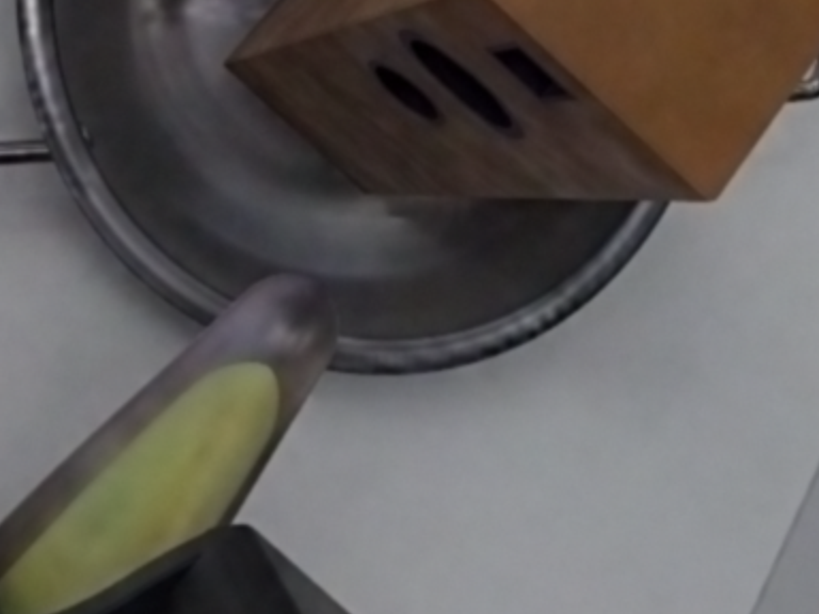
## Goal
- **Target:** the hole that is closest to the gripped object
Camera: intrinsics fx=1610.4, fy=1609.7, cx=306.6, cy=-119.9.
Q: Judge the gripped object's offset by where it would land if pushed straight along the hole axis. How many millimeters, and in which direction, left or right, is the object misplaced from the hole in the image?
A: 1.6 mm, right
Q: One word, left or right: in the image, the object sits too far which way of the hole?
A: right
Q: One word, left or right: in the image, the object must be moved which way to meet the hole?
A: left
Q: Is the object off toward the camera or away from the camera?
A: away from the camera
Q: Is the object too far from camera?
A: Yes
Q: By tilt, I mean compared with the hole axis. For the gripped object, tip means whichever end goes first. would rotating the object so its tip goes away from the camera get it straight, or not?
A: yes
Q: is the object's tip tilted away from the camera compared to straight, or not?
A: no
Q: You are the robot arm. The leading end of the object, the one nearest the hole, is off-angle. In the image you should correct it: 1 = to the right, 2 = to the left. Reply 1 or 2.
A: 2
